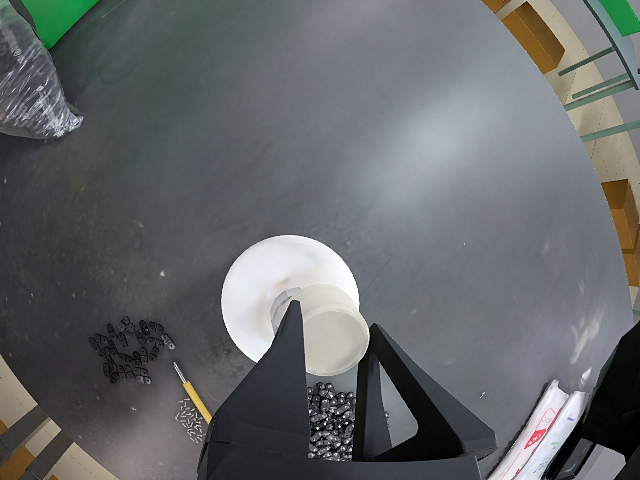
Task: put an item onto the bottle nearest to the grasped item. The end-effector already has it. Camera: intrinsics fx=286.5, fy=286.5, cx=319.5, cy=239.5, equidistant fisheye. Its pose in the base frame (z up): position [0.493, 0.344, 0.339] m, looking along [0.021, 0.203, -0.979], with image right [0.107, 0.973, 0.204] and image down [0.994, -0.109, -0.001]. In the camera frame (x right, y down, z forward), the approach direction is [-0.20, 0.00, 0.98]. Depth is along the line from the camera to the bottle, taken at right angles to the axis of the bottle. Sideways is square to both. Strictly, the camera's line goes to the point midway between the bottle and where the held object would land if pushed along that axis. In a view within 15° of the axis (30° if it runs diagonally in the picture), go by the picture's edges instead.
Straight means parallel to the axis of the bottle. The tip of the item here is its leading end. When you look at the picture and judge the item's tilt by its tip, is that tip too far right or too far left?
The tip is too far right.
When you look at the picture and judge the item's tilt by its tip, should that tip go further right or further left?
The tip should go further left.
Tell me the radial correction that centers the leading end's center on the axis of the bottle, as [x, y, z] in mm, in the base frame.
[1.8, -9.0, 0.0]
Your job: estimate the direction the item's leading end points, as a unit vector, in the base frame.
[-0.13, 0.06, -0.99]
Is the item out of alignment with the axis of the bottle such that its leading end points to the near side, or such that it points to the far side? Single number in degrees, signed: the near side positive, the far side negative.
6
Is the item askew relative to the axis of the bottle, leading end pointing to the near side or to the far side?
Near side
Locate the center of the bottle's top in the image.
[301, 323]
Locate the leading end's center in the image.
[320, 320]
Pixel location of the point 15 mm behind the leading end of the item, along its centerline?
[325, 333]
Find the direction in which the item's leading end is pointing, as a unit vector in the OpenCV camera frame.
[-0.16, -0.14, 0.98]
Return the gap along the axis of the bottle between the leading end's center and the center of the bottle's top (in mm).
6.3
